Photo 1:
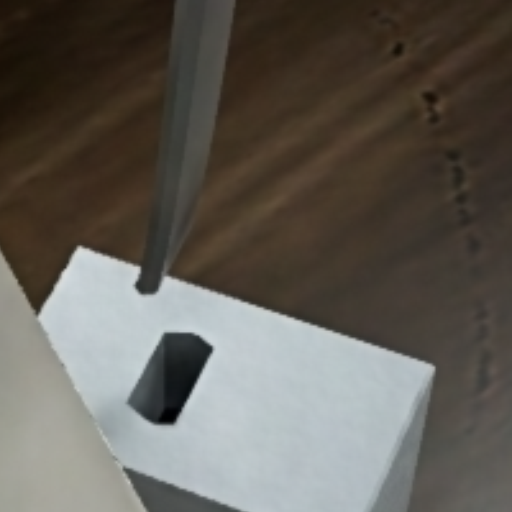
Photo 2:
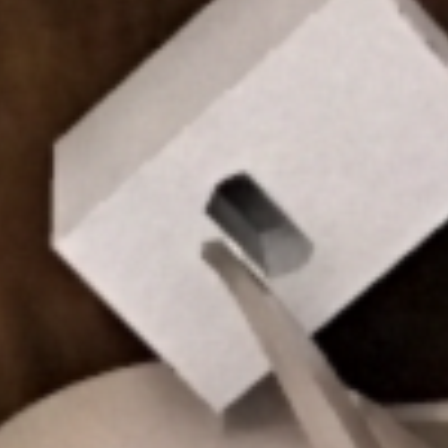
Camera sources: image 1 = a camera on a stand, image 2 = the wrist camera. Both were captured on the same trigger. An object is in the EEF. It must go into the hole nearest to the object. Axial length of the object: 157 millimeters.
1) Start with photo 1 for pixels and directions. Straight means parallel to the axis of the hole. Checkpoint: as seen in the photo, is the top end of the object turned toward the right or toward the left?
right

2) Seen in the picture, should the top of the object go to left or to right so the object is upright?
left

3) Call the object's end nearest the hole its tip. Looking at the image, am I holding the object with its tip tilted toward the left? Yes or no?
Yes

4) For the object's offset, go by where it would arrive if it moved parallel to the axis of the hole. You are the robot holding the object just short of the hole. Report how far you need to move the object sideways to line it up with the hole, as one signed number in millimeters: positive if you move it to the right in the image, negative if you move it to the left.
+1 mm

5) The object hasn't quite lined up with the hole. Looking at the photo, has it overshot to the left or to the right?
It has overshot to the left.

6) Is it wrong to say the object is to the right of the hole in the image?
Yes

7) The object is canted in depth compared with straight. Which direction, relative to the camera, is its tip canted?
Away from the camera

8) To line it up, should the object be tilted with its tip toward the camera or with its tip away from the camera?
Tilt it 4° with its tip toward the camera.

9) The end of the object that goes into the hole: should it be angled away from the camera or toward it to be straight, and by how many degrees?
Toward the camera, 4°

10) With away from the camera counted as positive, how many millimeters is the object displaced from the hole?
3 mm
